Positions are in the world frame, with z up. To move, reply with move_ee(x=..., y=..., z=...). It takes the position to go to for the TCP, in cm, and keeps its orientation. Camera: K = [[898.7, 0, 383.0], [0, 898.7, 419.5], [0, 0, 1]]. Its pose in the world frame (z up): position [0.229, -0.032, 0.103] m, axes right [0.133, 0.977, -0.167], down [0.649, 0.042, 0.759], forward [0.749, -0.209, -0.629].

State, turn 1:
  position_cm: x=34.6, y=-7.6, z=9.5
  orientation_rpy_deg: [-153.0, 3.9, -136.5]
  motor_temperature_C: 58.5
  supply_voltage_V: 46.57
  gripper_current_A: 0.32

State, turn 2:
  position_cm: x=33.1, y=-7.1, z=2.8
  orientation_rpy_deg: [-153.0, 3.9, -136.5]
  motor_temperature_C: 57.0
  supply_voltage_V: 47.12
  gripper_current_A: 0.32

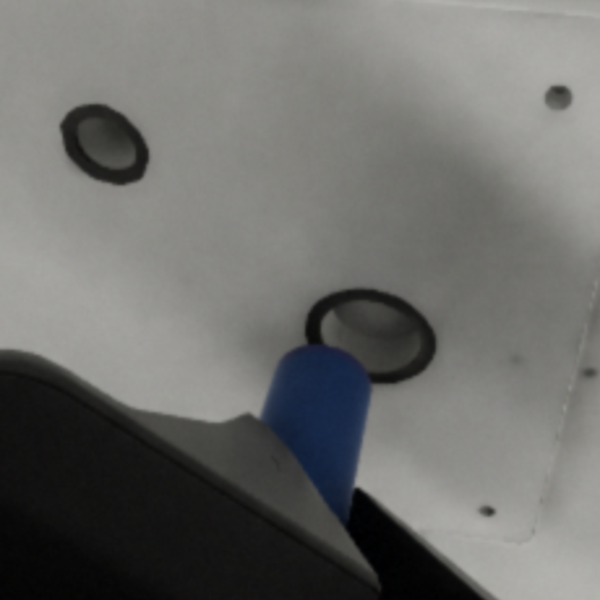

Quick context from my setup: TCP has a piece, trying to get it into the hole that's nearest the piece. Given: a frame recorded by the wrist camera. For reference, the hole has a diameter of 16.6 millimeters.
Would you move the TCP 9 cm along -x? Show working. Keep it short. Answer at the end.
Now at x=33.1, y=-7.1, z=2.8
Move by x=-9.0, y=0.0, z=0.0
x: 33.1 - 9.0 = 24.1
y: -7.1 + 0.0 = -7.1
z: 2.8 + 0.0 = 2.8
Final answer: move_ee(x=24.1, y=-7.1, z=2.8)
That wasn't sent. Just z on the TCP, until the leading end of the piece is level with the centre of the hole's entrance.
move_ee(x=33.1, y=-7.1, z=2.0)
